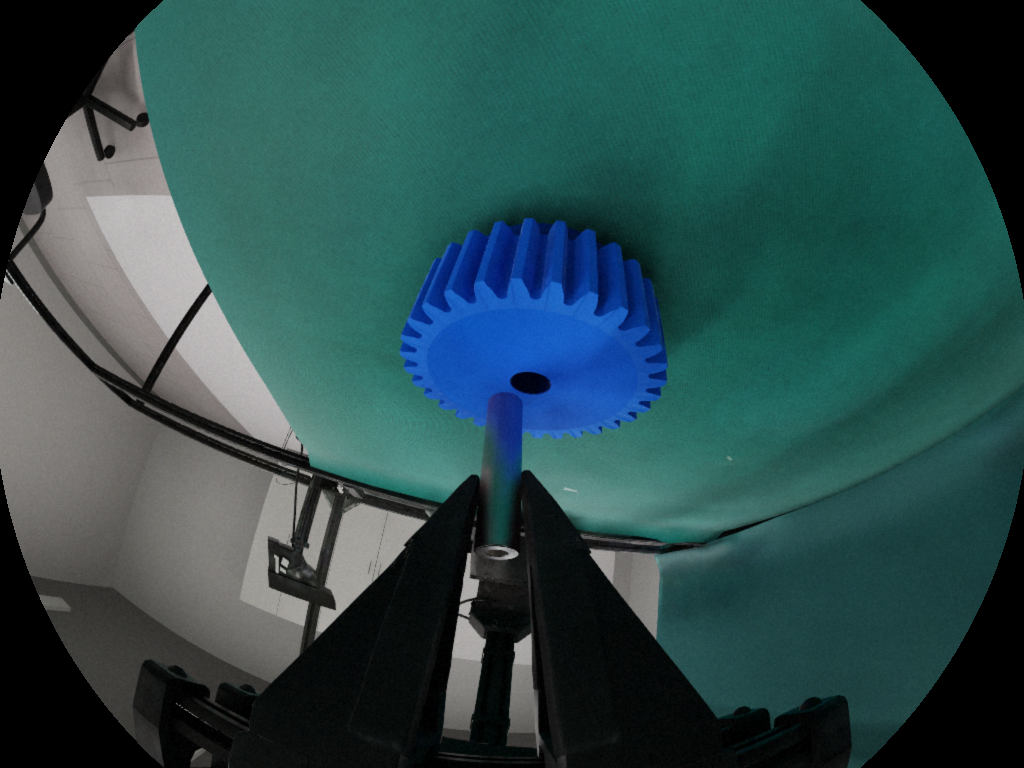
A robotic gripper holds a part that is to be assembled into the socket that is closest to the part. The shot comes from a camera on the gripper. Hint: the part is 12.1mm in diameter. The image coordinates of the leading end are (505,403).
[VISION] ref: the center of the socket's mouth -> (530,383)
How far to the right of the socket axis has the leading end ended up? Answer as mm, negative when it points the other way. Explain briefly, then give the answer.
Leading end at (505,403), socket at (530,383)
Gap along the axis ≈ 9.7 mm
Pushed straight in, it lands at (509,380)
Its miss has a component of 21.6 px to the left
Scale that way ≈ 2.77 px/mm
Offset = 21.6 / 2.77 = 7.8 mm
=> -7.8
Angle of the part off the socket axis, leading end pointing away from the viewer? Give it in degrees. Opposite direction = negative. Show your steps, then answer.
If it were straight, the part would be seen about 61° from end-on
It's seen about 47° from end-on
Its rear end leans 61 - 47 = 14° toward the viewer, so its leading end points away from the viewer
=> 14
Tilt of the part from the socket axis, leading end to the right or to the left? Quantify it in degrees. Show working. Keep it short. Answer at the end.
Leading end at (505,403)
50 mm back along its center line: (497,541)
If it were straight, that would be at (480,549)
The difference has a component of 16.3 px to the right
At about 3.58 px/mm, that's 16.3 / 3.58 = 4.6 mm
Its rear end leans asin(4.6 / 50) = 5° that way, so its leading end points to the left
=> left, 5 deg
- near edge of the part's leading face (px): (506,391)
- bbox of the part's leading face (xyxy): [487, 391, 522, 414]
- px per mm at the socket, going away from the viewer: 1.5
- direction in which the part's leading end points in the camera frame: [0.03, -0.70, 0.72]
